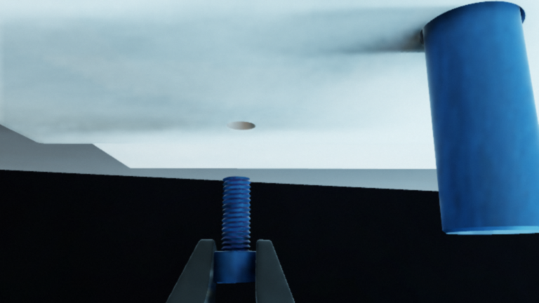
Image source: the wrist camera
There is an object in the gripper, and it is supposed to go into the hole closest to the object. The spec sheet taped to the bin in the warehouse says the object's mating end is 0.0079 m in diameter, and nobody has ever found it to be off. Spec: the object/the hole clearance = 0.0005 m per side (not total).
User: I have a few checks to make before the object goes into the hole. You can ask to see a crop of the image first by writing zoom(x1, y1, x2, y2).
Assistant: zoom(90, 40, 350, 300)
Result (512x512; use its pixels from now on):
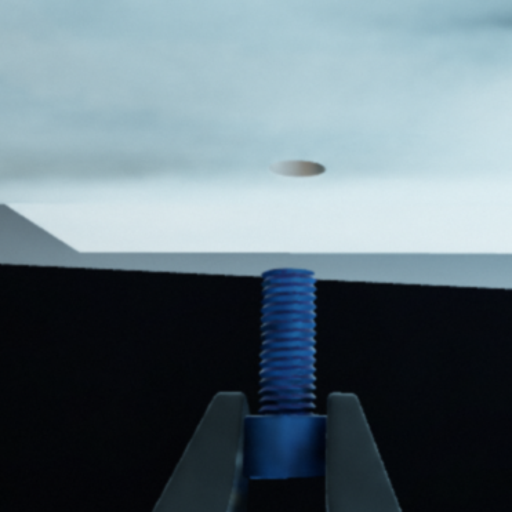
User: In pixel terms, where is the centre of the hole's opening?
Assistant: [296, 169]
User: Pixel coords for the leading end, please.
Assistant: [289, 273]
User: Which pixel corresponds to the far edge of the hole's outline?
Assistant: [296, 177]
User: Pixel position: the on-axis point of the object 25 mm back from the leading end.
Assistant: [286, 454]
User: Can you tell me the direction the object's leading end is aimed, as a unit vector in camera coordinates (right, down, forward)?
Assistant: [-0.01, -0.97, 0.25]
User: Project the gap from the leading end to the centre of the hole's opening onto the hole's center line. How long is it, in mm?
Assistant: 18.4 mm
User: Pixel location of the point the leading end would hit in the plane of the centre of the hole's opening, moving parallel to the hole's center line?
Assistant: [291, 152]
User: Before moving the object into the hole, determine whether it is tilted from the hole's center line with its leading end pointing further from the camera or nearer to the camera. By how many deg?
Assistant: Further, 1 deg
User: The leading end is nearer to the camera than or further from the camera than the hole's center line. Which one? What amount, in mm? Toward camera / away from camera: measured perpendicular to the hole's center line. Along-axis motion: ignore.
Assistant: Nearer, 8.7 mm
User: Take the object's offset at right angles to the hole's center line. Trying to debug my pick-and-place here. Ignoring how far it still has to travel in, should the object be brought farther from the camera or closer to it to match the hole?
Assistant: Farther
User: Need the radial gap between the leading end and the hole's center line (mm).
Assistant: 8.8 mm
